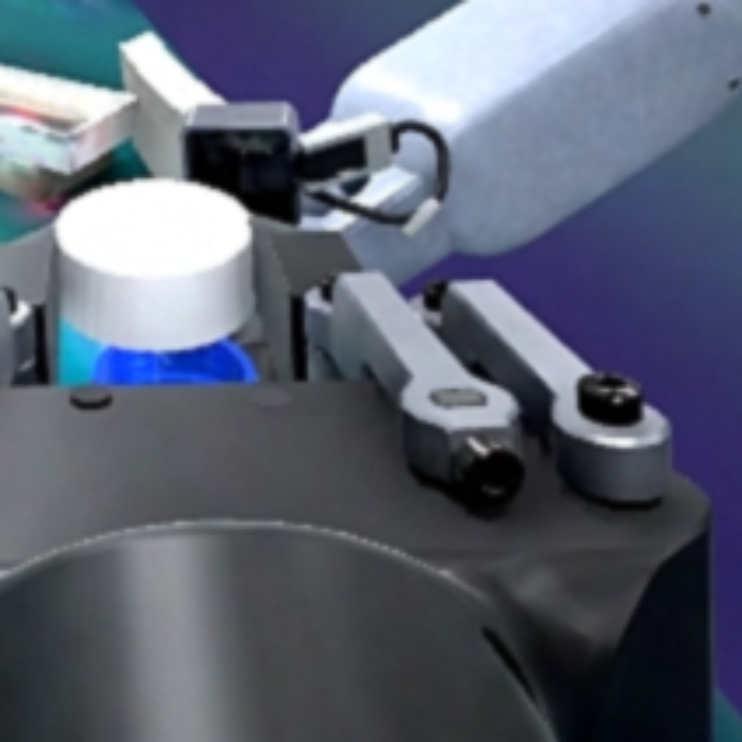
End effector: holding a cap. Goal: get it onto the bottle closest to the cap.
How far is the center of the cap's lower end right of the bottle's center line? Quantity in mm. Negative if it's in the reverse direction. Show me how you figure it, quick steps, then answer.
Leading end at x=155, y=296, bottle at x=174, y=371
Gap along the axis ≈ 14.5 mm
Pushed straight on, it lands at x=158, y=364
Its miss has a component of 15.3 px left
Scale that way ≈ 5.36 px/mm
Offset = 15.3 / 5.36 = 2.9 mm
So: -2.9
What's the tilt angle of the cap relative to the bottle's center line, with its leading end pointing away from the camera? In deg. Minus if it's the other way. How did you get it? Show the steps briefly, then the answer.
If it were straight, the cap would be seen about 59° from end-on
It's seen about 60° from end-on
Its tail end leans 60 - 59 = 1° away from the camera, so its leading end points towards the camera
So: -1
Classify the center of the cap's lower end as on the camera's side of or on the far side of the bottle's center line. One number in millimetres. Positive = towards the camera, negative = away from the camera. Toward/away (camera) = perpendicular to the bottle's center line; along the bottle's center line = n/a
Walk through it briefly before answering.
Leading end at x=155, y=296, bottle at x=174, y=371
Gap along the axis ≈ 14.5 mm
Pushed straight on, it lands at x=158, y=364
Its miss has a component of 6.9 px away from the camera
Scale that way ≈ 3.18 px/mm
Offset = 6.9 / 3.18 = 2.2 mm
So: -2.2
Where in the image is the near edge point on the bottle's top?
x=176, y=423
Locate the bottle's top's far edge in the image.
x=171, y=326
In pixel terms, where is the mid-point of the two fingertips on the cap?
x=151, y=233
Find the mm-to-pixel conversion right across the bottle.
5.4
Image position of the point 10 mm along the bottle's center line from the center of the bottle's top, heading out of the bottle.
x=172, y=324
